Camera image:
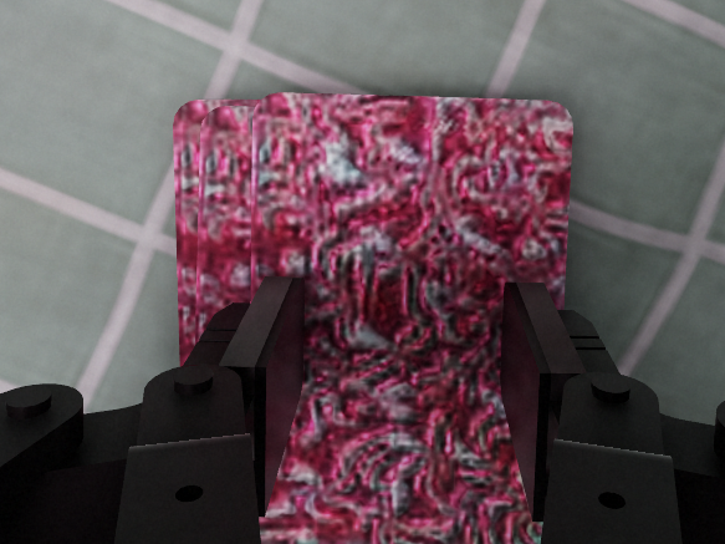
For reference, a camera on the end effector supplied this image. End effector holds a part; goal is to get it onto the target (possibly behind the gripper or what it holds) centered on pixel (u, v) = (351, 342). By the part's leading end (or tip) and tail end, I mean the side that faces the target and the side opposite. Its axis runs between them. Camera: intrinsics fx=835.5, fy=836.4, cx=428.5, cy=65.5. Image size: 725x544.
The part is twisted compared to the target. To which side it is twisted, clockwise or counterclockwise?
Counterclockwise
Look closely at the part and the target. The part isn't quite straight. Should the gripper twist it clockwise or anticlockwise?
clockwise
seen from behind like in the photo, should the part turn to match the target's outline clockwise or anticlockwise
clockwise
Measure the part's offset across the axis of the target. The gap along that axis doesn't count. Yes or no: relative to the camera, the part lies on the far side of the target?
No
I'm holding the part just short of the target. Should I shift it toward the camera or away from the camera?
I should shift it away from the camera.
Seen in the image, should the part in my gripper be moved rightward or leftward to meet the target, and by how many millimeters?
Rightward, 0.6 mm
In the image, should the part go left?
No
